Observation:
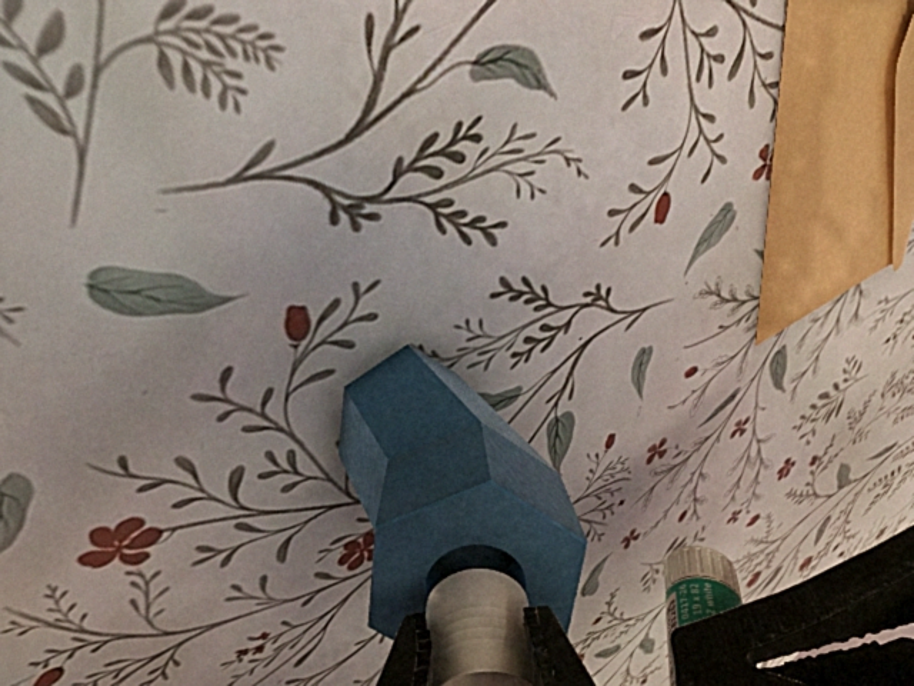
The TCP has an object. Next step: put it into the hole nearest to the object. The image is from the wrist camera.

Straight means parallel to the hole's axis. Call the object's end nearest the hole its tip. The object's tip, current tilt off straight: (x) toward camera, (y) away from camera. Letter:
x
